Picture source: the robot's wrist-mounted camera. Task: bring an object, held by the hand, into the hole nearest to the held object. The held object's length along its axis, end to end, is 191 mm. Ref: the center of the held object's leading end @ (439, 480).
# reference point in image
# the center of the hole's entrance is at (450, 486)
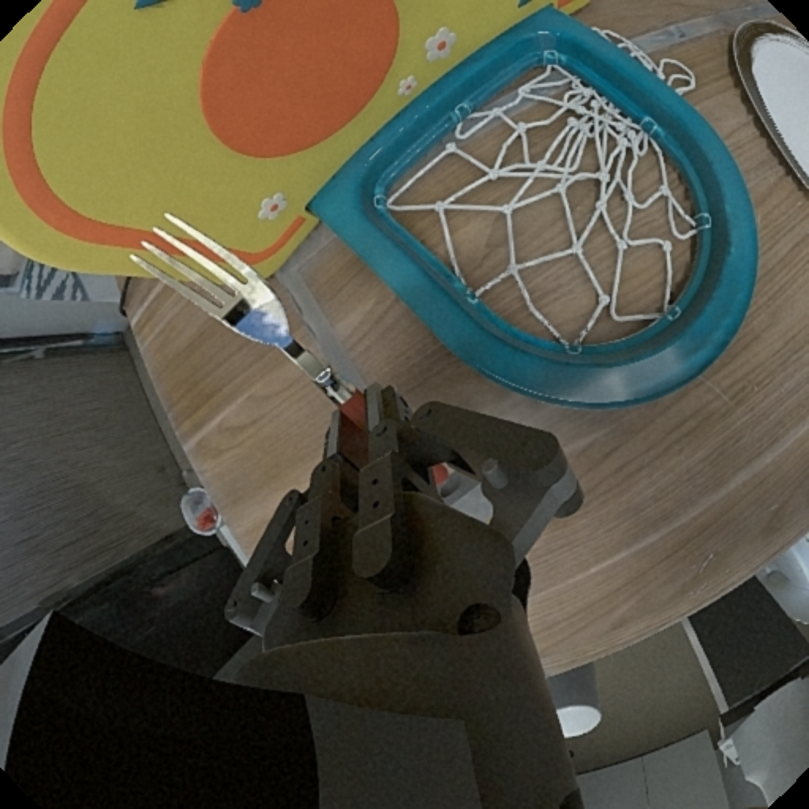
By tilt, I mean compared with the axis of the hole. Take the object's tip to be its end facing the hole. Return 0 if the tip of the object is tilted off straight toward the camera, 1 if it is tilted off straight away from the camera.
1

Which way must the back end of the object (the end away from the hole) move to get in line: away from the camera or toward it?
Away from the camera

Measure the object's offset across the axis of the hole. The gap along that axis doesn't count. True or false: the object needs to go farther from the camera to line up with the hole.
True

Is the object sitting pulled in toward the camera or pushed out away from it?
Pulled in toward the camera, 10 mm.

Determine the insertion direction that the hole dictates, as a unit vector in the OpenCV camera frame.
[0.67, 0.57, 0.48]

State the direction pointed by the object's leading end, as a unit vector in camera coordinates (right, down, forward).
[0.55, 0.56, 0.62]

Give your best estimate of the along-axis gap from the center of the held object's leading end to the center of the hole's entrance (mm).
19 mm

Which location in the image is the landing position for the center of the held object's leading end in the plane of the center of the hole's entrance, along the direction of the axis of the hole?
(458, 494)

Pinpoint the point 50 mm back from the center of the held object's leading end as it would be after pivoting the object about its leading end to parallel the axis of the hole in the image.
(380, 437)
